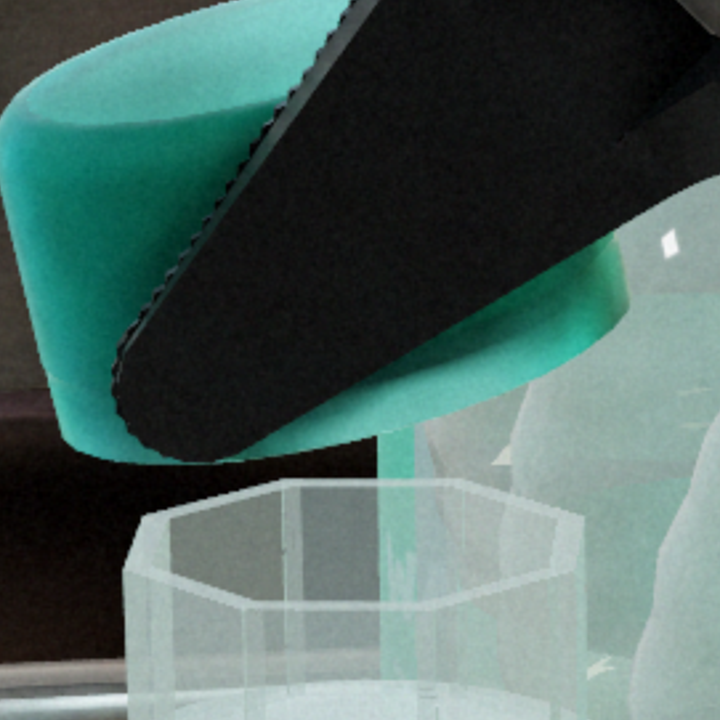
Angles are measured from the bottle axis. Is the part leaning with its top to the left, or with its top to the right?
Top to the left
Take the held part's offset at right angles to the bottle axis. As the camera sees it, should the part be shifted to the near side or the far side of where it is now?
the near side
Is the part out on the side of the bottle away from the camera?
Yes
